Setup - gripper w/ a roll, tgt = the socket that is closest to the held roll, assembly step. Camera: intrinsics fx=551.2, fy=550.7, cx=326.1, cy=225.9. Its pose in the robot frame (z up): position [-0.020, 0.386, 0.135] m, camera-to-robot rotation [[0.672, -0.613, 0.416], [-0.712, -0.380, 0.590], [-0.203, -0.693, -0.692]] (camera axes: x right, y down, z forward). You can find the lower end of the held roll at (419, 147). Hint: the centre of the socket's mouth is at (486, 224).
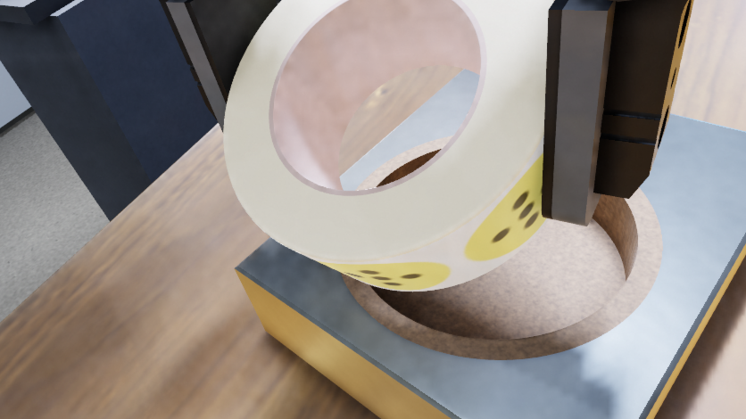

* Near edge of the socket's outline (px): (498, 339)
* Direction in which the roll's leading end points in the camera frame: [0.47, 0.28, 0.84]
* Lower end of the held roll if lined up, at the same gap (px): (485, 127)
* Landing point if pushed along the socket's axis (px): (429, 240)
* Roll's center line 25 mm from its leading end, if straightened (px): (407, 39)

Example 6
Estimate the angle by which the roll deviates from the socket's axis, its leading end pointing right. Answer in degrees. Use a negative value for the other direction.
14

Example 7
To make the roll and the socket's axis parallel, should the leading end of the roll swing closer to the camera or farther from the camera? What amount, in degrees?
Closer, 26°

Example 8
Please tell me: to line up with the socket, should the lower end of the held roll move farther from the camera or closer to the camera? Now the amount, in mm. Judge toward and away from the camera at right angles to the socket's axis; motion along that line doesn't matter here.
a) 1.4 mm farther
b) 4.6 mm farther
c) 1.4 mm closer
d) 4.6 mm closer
b

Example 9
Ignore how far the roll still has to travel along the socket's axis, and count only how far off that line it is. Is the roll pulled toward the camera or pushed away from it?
pulled

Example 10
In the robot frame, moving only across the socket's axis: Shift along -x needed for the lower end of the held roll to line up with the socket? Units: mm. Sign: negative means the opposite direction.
-12.1

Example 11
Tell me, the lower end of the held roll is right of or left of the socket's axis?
Left

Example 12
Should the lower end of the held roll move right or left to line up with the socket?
Right

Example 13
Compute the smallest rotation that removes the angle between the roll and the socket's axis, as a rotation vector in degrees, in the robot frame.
[-3, 30, 0]

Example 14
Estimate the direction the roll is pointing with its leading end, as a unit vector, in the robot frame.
[0.50, 0.05, -0.87]

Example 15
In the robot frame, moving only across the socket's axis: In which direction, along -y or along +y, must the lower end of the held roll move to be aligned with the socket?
-y
